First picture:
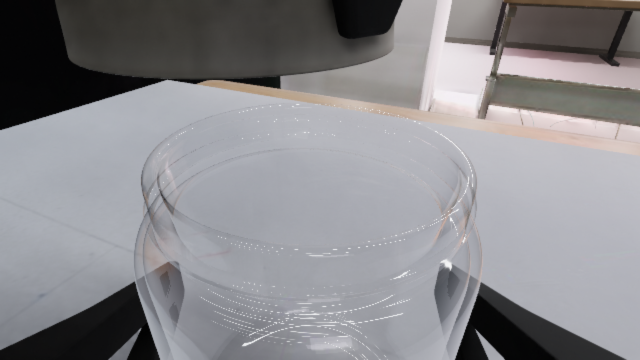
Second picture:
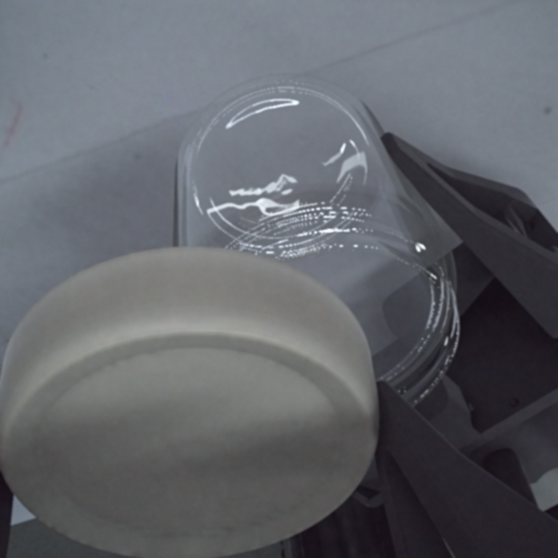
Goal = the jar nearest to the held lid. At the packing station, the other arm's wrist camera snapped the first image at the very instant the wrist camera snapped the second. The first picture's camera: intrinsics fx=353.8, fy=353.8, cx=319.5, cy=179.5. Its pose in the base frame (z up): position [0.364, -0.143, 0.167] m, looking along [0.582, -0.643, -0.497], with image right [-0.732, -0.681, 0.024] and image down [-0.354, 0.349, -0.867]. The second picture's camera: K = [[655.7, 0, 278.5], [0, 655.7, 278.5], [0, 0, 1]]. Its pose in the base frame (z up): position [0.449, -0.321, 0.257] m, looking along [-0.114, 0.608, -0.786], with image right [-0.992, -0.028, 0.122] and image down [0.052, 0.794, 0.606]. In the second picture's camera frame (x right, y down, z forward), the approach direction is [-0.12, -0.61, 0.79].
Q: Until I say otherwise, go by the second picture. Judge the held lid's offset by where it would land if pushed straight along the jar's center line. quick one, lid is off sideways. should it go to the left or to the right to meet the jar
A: to the right
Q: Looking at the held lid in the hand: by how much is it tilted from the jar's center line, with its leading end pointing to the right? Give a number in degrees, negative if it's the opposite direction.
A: 1
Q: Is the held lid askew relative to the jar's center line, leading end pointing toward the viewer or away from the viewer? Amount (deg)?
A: 1° toward
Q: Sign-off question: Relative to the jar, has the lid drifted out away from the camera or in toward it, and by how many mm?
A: In toward the camera, 13 mm
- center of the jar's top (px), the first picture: (311, 148)
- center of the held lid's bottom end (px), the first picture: (243, 42)
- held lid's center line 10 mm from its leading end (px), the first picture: (239, 3)
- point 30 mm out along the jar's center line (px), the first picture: (313, 4)
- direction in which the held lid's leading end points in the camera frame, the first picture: [0.00, 0.87, 0.50]
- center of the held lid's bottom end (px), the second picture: (193, 392)
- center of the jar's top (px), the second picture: (328, 356)
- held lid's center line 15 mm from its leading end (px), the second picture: (194, 445)
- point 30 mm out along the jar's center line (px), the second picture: (351, 446)
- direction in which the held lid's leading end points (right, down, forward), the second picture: [-0.10, -0.62, 0.78]
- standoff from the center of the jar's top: 18 mm
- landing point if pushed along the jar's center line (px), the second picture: (192, 340)
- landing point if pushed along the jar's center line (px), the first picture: (248, 104)
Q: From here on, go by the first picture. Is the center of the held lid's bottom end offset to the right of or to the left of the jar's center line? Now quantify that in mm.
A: 16 mm left
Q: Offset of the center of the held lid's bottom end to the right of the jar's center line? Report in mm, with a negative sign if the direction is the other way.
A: -16
